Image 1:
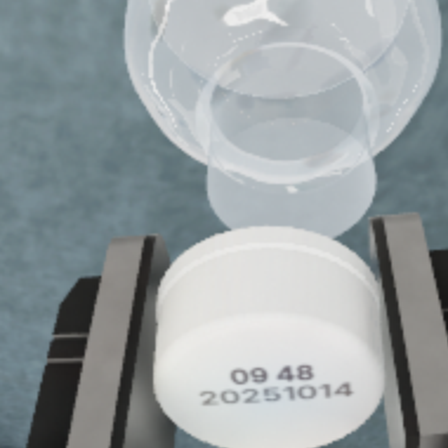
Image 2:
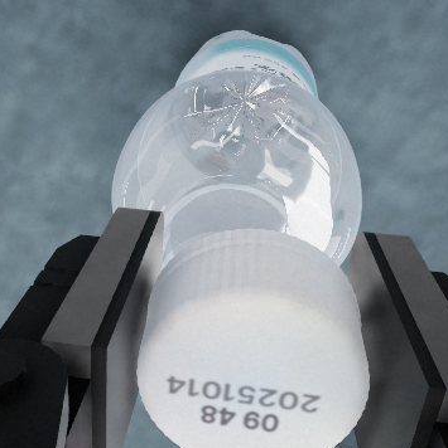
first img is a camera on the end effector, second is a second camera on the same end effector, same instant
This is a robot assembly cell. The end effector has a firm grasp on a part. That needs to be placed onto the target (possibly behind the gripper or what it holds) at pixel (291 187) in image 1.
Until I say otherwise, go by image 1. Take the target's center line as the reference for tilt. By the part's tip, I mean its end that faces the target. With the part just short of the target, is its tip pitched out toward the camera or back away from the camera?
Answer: Back away from the camera
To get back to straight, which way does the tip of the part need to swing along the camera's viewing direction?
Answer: Toward the camera
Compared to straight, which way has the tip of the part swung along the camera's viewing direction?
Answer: Away from the camera
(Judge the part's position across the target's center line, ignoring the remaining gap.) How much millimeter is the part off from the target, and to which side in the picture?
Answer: 3.8 mm to the left
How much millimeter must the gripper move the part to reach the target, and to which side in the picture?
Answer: 3.8 mm to the right
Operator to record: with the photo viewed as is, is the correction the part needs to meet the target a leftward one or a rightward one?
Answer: Rightward
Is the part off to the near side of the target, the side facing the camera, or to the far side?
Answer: far
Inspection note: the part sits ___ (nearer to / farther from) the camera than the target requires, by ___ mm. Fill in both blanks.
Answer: Farther from, 6.7 mm
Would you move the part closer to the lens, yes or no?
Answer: Yes
